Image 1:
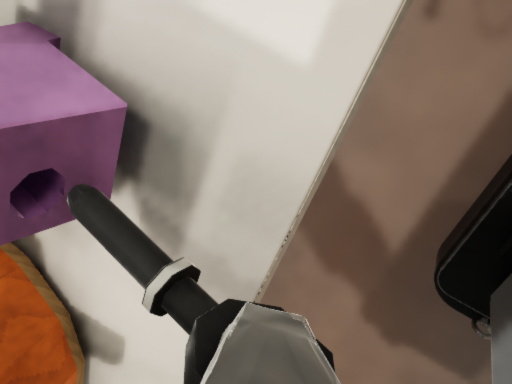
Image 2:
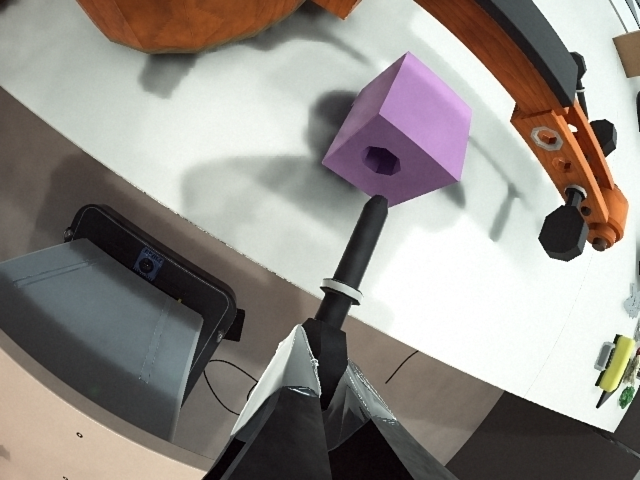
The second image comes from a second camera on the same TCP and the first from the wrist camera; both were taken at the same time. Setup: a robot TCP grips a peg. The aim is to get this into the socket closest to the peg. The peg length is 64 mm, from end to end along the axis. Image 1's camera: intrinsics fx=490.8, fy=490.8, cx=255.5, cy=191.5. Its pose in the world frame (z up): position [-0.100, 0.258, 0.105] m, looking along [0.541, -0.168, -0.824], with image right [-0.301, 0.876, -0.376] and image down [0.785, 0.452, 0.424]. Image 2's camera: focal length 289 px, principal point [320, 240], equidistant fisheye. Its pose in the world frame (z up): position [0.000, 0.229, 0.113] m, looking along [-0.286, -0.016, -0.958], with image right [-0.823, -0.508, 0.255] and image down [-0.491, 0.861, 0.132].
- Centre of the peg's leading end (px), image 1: [76, 192]
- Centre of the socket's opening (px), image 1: [38, 194]
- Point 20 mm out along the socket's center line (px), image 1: [92, 249]
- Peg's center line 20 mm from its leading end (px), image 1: [136, 251]
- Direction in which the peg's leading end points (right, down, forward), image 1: [-0.72, -0.56, 0.41]
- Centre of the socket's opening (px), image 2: [380, 161]
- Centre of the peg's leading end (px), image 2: [380, 198]
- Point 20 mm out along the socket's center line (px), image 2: [357, 216]
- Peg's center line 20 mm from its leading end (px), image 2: [356, 257]
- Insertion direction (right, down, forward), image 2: [0.41, -0.86, 0.30]
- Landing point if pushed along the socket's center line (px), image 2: [389, 175]
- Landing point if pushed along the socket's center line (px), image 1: [52, 168]

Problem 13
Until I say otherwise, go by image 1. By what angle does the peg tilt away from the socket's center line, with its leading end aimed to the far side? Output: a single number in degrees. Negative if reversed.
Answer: 0

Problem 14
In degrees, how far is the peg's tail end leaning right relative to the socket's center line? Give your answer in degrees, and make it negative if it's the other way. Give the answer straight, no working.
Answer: 0

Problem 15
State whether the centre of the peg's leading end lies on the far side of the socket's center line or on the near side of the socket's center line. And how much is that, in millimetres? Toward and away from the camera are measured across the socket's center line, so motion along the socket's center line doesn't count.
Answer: 3.2 mm to the near side

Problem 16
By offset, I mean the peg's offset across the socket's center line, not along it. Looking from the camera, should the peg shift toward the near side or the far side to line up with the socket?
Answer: Far side

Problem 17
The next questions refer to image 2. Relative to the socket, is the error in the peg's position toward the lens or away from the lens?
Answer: Away from the lens

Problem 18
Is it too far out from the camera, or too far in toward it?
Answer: Too far out from the camera, 5.0 mm.
